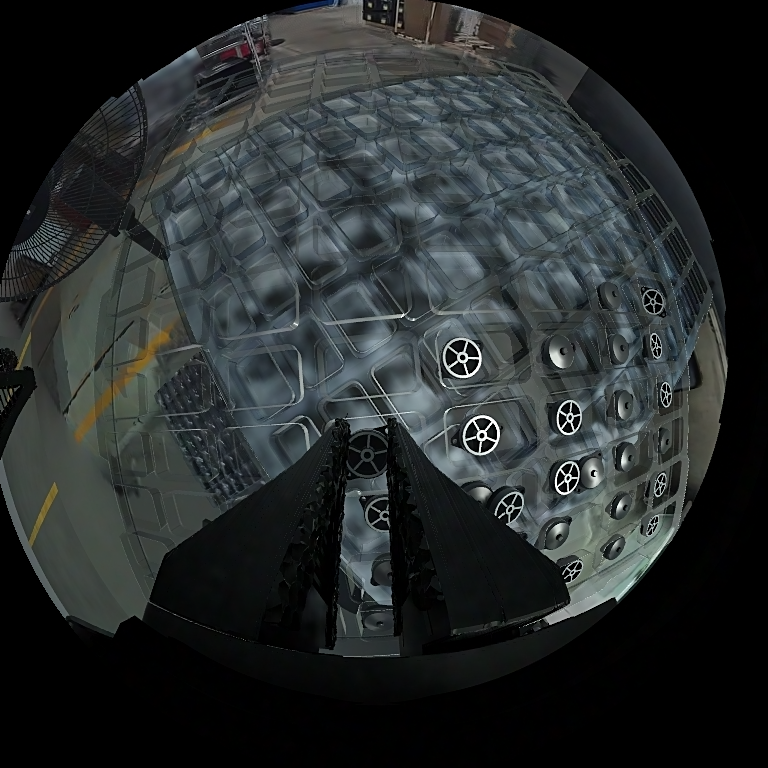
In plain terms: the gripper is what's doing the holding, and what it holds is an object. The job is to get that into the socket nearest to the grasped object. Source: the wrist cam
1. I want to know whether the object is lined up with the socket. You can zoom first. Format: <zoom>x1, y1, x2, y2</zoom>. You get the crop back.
<zoom>260, 360, 490, 590</zoom>
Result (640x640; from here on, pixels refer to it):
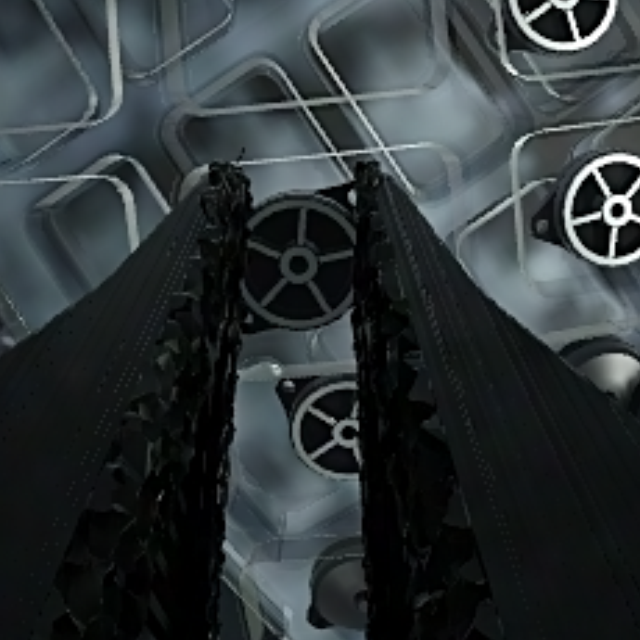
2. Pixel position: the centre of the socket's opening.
(326, 244)
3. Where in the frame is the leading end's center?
(300, 256)
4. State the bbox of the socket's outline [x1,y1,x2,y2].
[171, 137, 477, 343]
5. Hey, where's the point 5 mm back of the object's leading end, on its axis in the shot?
(299, 262)
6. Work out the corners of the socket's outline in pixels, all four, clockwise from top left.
(171, 166), (462, 137), (477, 315), (194, 343)
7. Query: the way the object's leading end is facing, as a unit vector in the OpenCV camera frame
[-0.02, 0.08, 1.00]
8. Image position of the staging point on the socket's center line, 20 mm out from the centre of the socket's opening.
(325, 274)
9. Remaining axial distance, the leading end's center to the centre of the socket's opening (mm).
Unclear when looking along the axis: roughly 1 to 13 mm. A look from the side would settle it.
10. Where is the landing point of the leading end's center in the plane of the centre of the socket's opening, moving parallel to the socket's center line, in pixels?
(301, 252)
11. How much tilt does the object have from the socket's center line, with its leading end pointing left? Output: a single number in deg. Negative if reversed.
0.0
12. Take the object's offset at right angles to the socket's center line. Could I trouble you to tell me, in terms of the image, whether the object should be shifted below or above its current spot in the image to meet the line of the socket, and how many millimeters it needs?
Above, 1.2 mm
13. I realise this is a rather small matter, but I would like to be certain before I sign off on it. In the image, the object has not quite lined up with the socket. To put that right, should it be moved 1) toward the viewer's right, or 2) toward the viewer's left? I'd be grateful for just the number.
1
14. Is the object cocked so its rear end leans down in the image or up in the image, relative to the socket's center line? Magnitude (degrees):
up, 1.6°
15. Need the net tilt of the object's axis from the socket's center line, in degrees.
1.6°
